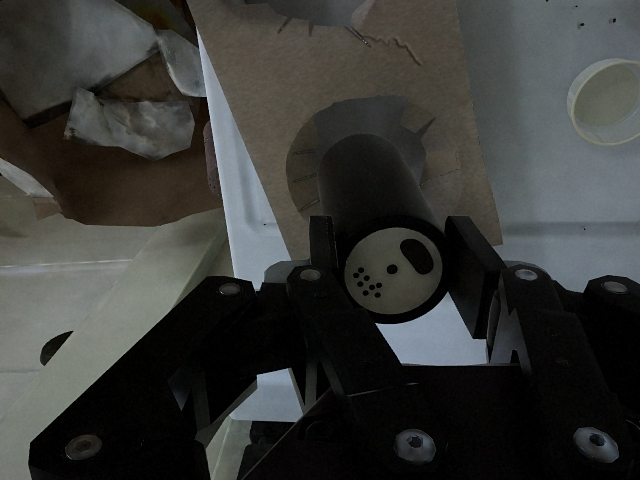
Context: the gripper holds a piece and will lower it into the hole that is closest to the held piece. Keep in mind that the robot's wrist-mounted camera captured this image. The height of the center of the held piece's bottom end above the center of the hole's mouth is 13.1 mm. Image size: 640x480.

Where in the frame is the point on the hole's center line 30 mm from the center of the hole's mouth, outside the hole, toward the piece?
(371, 204)
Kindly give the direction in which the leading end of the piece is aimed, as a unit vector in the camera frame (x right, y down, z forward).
[-0.03, -0.42, 0.91]
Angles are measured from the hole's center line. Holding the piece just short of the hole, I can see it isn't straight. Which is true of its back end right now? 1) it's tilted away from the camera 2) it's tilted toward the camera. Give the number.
2
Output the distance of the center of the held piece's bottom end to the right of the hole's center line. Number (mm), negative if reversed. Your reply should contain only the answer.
-5.2
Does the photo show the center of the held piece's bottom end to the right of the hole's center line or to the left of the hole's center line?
left
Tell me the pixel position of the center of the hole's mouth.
(373, 177)
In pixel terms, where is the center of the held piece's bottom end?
(361, 176)
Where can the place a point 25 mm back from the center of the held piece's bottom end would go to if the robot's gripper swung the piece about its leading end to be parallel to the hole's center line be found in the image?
(359, 200)
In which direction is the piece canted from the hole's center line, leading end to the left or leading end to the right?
left
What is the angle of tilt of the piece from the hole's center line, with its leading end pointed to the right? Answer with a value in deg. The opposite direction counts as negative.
-8
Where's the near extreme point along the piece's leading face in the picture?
(364, 132)
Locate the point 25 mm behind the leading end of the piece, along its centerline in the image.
(368, 196)
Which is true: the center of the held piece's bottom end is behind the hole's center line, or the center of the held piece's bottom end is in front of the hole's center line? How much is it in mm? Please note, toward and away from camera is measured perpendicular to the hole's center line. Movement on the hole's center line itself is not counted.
5.2 mm in front
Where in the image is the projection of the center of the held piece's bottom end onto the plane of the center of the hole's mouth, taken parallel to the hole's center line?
(363, 166)
